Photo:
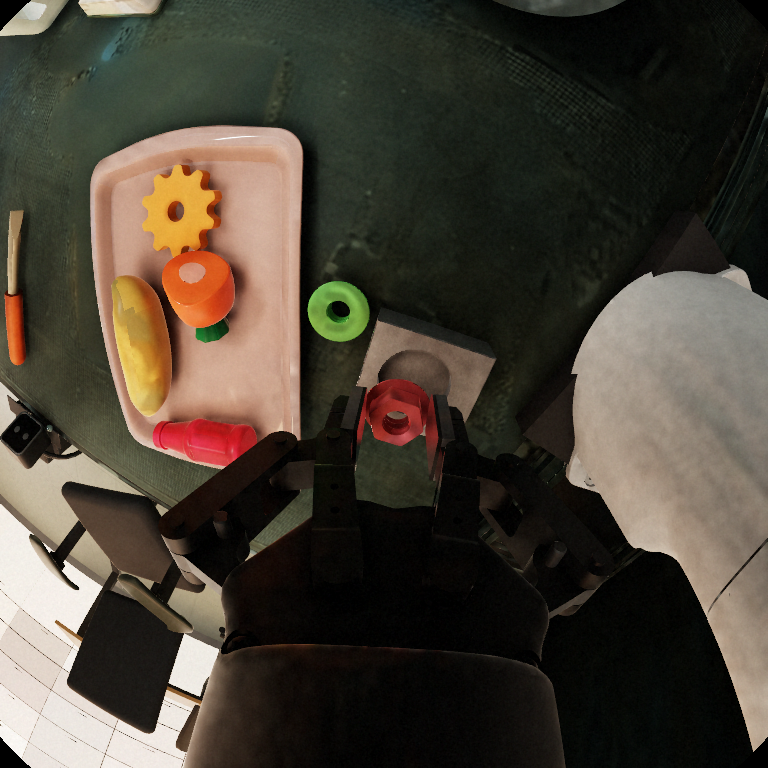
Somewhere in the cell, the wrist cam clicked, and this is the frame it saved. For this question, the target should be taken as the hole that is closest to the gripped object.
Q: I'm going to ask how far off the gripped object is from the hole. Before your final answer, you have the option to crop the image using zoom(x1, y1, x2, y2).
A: zoom(290, 260, 490, 460)
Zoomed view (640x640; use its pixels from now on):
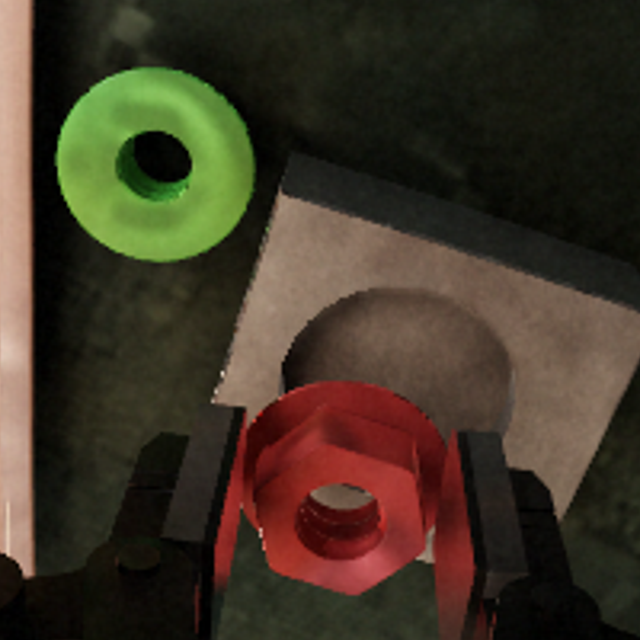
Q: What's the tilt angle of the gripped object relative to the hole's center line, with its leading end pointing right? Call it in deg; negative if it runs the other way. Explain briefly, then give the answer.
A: Leading end at (342, 476)
10 mm back along its center line: (340, 511)
If it were straight, that would be at (339, 512)
The difference has a component of 1.0 px right
At about 6.86 px/mm, that's 1.0 / 6.86 = 0.1 mm
Its rear end leans asin(0.1 / 10) = 1° that way, so its leading end points left
Answer: -1
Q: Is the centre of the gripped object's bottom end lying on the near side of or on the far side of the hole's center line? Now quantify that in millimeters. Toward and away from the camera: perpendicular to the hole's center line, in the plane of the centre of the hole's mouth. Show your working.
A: Leading end at (342, 476), hole at (396, 396)
Gap along the axis ≈ 17.6 mm
Pushed straight in, it lands at (346, 420)
Its miss has a component of 25.7 px to the far side
Scale that way ≈ 5.33 px/mm
Offset = 25.7 / 5.33 = 4.8 mm
Answer: 4.8 mm to the far side
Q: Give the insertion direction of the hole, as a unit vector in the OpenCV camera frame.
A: [0.07, -0.46, 0.88]
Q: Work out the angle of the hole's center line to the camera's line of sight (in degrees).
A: 28
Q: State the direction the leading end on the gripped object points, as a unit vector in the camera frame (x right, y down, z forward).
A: [0.05, -0.45, 0.89]
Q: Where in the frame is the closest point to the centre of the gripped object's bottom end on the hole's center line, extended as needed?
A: (397, 450)
